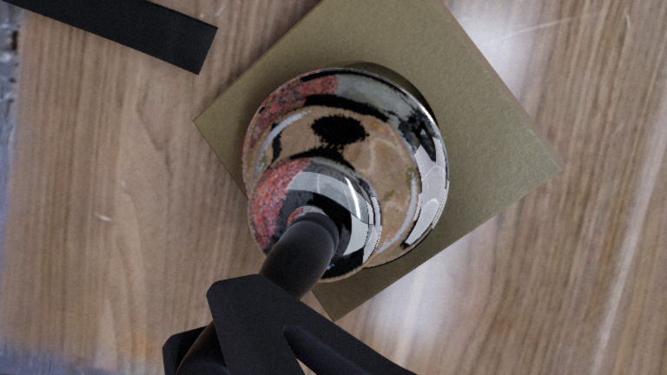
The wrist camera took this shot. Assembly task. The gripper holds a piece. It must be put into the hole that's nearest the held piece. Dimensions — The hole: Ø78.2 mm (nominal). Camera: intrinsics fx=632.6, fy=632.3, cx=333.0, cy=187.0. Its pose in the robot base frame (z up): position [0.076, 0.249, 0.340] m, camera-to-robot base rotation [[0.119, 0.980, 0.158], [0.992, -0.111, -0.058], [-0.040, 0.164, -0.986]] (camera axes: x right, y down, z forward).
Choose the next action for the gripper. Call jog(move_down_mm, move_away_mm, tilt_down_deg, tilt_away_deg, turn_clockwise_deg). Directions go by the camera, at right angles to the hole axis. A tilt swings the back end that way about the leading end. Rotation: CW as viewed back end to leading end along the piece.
jog(-6.2, 9.6, -13, 4, 0)
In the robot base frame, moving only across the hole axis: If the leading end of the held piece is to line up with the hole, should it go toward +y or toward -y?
-y
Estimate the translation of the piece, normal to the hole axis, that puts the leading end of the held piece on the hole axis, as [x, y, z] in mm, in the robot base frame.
[-3.7, -10.2, -3.5]
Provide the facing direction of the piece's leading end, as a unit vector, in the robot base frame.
[-0.16, 0.19, -0.97]
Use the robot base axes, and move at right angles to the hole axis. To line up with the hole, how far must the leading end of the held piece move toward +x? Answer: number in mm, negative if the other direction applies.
-3.7
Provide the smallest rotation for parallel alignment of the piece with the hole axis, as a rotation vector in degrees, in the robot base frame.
[7, -11, -3]
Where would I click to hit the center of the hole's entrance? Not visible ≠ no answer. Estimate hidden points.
[352, 152]
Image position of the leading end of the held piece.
[343, 172]
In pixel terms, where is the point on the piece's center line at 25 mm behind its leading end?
[328, 196]
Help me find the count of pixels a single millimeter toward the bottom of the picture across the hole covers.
2.3
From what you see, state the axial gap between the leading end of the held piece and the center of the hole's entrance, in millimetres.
43.0 mm
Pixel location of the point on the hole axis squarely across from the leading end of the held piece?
[314, 164]
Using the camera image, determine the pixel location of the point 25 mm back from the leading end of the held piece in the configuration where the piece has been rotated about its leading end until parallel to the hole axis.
[317, 182]
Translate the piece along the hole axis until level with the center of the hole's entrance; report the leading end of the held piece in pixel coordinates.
[376, 159]
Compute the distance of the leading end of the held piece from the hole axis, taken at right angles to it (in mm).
11.4 mm
